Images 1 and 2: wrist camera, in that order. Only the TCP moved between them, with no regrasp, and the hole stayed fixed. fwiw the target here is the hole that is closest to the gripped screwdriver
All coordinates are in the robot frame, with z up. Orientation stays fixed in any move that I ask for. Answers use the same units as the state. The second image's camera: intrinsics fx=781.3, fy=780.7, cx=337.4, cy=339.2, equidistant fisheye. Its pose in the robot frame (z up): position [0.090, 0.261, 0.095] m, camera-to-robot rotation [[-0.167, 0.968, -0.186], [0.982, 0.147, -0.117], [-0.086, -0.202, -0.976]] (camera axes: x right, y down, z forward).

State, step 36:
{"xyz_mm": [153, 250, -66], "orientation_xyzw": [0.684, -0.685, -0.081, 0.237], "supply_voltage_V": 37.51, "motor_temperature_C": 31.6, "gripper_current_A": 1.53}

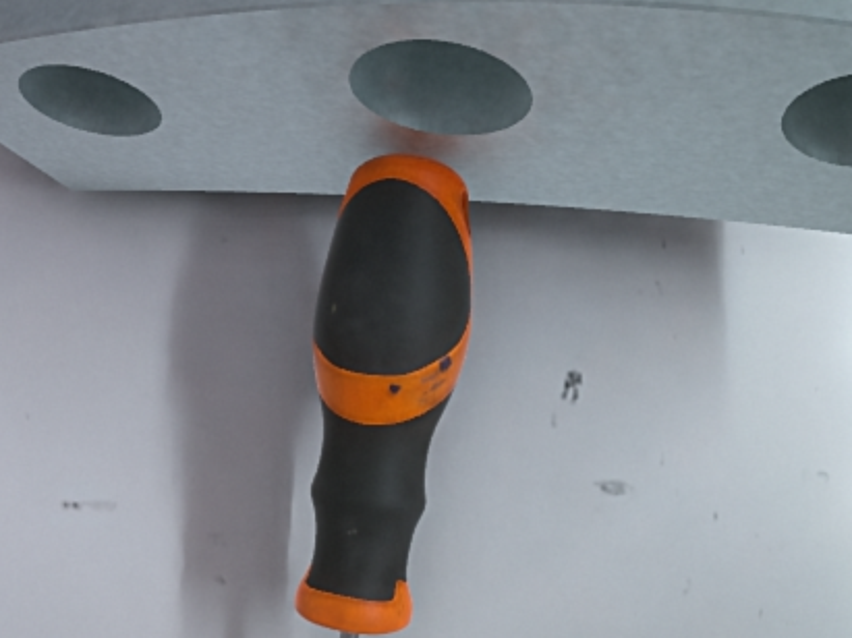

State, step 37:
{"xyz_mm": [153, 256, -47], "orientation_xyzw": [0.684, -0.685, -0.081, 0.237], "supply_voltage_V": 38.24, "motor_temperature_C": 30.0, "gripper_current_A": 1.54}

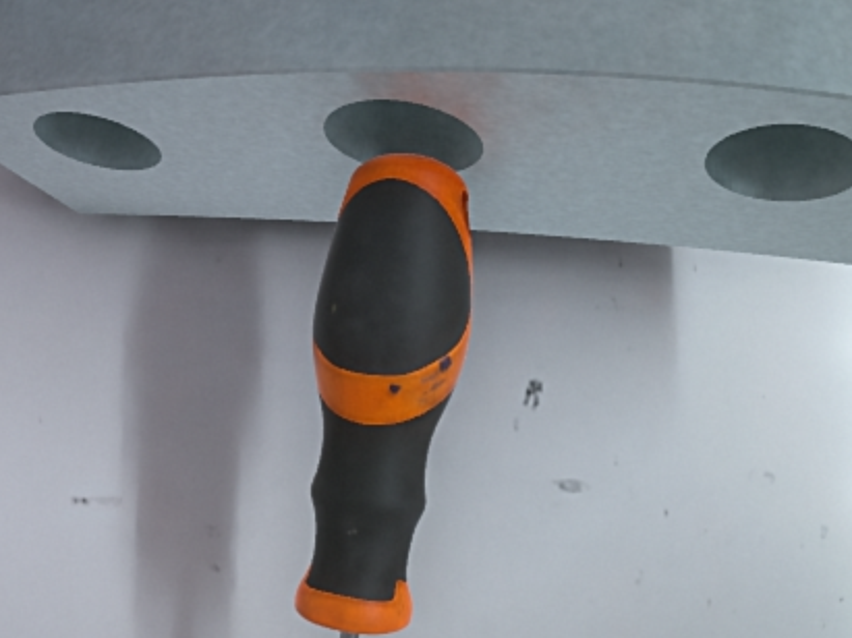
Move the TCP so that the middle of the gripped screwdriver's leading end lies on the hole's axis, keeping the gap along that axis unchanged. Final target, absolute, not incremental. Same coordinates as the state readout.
[153, 254, -43]
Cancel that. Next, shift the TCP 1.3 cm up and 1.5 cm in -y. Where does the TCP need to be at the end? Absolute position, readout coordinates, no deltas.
[153, 241, -34]
